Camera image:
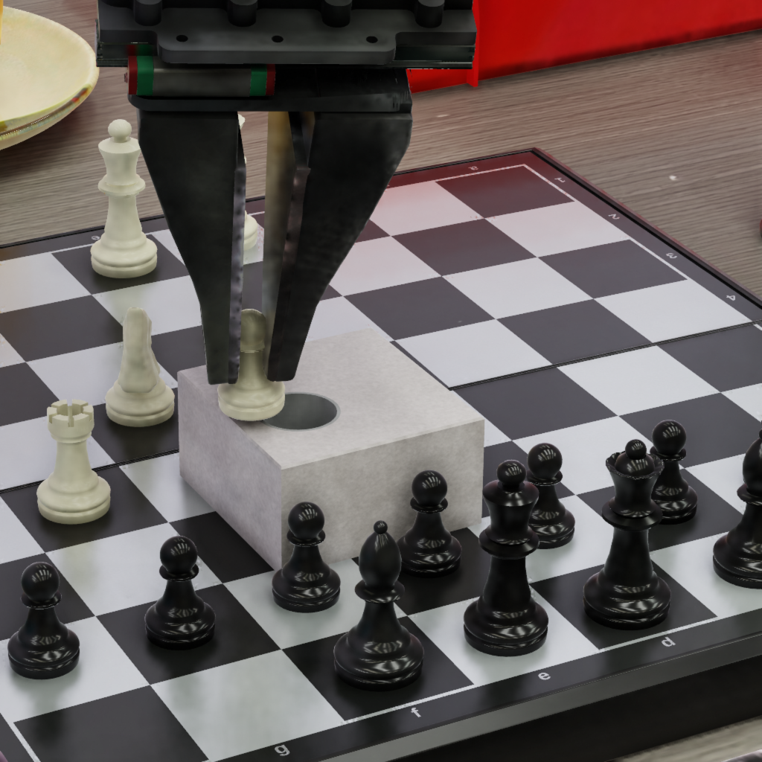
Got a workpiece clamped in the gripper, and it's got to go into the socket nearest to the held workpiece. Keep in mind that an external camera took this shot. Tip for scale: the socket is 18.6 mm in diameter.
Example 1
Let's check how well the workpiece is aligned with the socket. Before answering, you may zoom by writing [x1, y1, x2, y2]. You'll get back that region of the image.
[90, 250, 380, 540]
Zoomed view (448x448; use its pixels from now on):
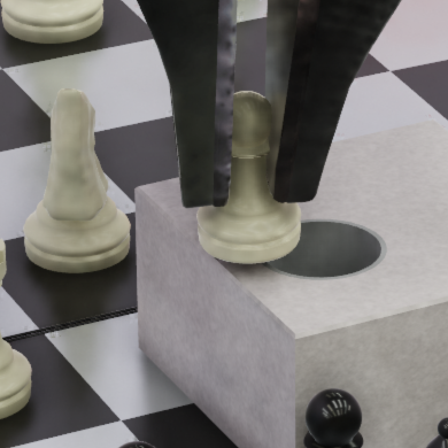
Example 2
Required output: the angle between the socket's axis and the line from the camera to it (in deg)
63°
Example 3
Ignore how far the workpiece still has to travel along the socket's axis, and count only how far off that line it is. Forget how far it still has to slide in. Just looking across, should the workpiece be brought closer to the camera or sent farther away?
farther away
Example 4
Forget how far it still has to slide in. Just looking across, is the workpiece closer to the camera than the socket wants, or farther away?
closer
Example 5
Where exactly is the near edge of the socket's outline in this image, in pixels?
(321, 277)
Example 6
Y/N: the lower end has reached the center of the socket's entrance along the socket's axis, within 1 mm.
no
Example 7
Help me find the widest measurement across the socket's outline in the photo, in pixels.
122 px
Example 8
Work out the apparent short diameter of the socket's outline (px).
56 px
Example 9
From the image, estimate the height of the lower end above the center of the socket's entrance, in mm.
2.9 mm
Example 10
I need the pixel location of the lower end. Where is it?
(249, 240)
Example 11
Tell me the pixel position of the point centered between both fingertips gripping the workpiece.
(241, 144)
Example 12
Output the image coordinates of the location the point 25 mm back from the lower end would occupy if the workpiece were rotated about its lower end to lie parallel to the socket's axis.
(248, 92)
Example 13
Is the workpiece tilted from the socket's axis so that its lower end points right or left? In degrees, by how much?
right, 1°
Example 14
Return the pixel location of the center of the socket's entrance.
(320, 249)
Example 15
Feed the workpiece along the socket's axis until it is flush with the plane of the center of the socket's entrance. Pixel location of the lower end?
(249, 257)
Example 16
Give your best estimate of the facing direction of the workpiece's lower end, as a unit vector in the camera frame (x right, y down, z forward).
[0.00, 0.88, 0.47]
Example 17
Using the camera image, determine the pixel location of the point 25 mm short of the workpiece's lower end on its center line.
(246, 93)
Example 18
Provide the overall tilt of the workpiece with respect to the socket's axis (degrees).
1°
